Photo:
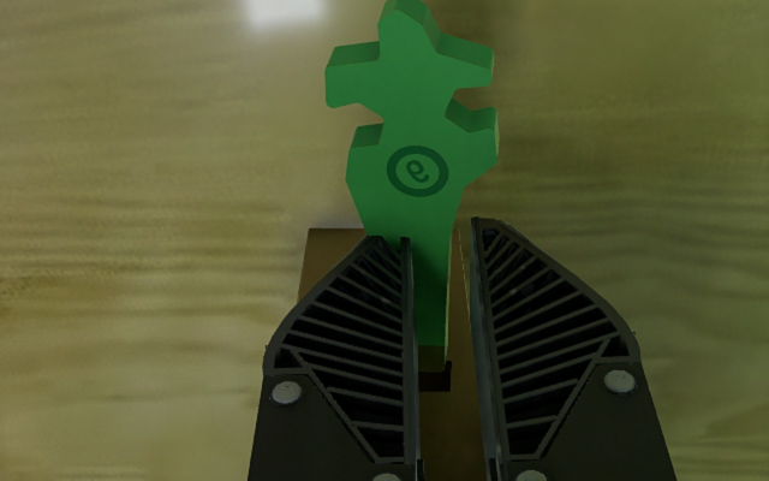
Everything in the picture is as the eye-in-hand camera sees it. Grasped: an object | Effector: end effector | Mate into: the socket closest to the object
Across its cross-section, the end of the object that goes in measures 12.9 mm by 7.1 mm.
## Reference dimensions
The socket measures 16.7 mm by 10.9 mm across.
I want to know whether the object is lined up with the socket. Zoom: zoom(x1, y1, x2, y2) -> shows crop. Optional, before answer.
zoom(300, 170, 610, 480)
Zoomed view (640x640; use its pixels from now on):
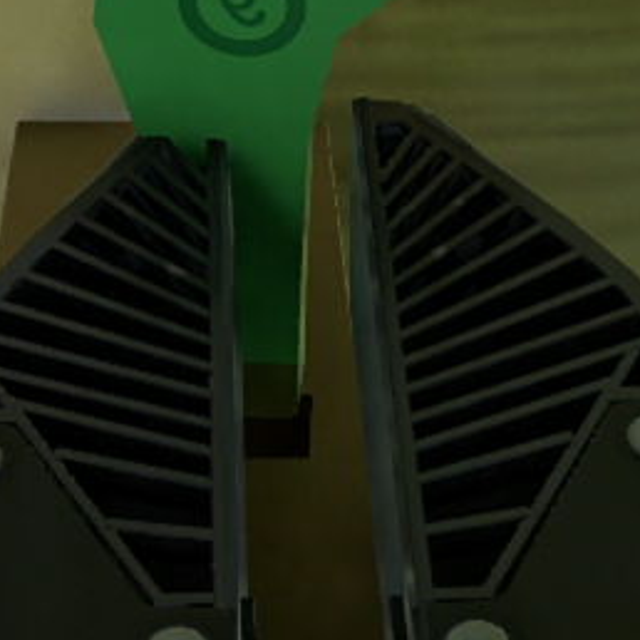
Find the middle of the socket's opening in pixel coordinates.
(237, 425)
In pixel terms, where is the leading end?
(236, 396)
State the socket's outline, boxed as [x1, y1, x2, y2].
[160, 393, 317, 458]
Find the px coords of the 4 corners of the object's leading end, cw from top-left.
(185, 367), (296, 377), (289, 427), (175, 416)
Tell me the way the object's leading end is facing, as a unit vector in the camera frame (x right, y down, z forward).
[0.03, 0.77, 0.64]
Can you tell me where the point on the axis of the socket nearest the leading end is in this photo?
(238, 392)
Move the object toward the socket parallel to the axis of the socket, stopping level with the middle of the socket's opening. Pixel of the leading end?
(236, 429)
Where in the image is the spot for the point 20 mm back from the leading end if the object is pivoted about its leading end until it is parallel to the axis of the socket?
(240, 239)
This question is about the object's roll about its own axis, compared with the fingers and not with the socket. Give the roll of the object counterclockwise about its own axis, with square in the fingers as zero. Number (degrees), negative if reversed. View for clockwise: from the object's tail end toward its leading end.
-8
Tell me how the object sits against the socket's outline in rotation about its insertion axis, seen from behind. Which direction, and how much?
Clockwise, 8 degrees
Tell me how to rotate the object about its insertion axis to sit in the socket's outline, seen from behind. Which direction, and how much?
Counterclockwise, 8 degrees
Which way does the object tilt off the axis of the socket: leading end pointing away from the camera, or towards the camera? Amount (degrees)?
10° away
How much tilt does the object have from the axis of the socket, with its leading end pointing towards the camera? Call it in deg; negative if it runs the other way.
-10
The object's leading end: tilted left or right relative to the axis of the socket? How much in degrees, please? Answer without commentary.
1° right
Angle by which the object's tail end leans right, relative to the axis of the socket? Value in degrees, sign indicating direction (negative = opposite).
-1
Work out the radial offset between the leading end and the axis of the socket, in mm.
1
